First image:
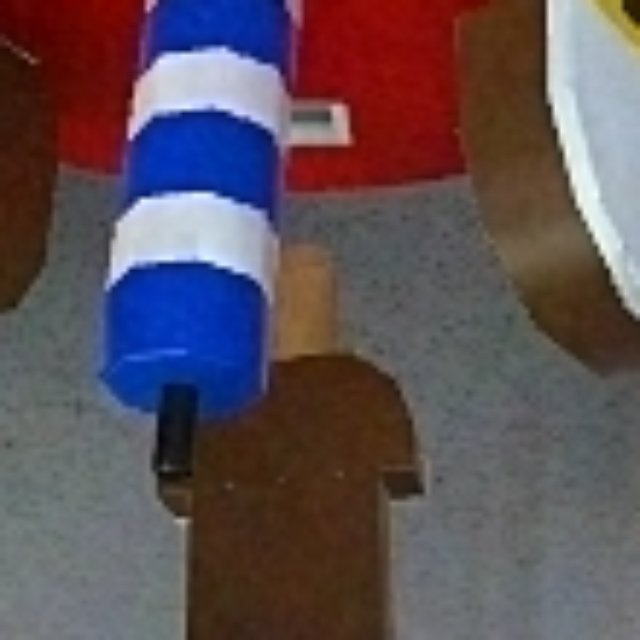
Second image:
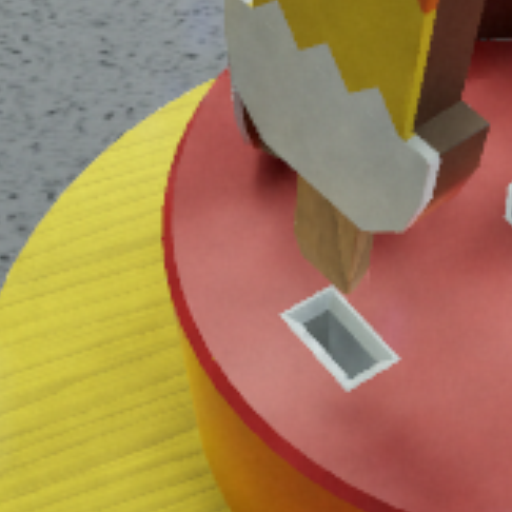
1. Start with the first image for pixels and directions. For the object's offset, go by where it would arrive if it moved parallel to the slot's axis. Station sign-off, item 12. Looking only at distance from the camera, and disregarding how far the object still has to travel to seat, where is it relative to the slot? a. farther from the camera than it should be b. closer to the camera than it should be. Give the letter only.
a
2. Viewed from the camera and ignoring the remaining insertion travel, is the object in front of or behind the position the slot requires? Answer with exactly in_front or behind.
behind
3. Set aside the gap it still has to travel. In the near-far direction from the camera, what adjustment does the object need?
Move it nearer the camera.
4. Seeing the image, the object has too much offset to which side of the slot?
The right
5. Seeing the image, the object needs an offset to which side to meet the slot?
The left
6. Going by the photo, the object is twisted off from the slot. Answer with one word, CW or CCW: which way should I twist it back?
CW
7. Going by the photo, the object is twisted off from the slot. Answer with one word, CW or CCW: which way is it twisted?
CCW
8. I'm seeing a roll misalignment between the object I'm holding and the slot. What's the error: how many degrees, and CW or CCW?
7° CCW
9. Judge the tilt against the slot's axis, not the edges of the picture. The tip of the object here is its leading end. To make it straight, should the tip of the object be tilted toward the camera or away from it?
The tip should be tilted 5° toward the camera.
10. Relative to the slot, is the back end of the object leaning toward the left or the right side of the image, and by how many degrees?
Toward the right side, 3 degrees
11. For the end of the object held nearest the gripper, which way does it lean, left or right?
right
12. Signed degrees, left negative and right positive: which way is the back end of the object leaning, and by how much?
+3°
